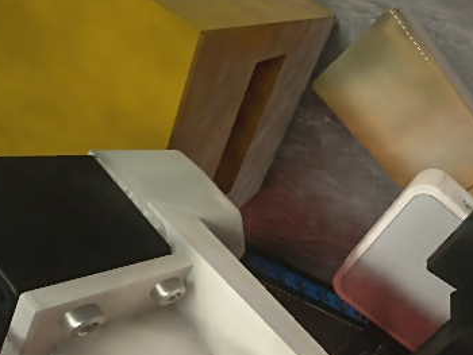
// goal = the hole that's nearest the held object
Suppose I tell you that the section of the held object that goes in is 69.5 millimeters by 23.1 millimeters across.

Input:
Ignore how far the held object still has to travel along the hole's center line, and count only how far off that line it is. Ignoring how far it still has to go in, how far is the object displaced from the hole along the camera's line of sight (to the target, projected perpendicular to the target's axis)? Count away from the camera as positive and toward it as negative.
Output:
-4.3 mm
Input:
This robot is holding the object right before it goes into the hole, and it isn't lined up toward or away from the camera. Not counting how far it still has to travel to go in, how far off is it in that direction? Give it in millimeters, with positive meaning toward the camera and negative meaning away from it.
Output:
+4.3 mm
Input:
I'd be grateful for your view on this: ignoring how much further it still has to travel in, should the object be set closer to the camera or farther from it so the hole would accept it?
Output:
farther
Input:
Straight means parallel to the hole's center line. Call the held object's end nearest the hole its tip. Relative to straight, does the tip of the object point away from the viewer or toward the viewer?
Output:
away
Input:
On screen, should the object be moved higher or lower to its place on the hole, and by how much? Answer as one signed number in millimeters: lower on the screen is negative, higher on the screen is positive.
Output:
+2.6 mm
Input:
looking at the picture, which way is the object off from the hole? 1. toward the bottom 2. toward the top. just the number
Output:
1
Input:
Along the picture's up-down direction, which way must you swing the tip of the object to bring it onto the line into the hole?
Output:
Downward
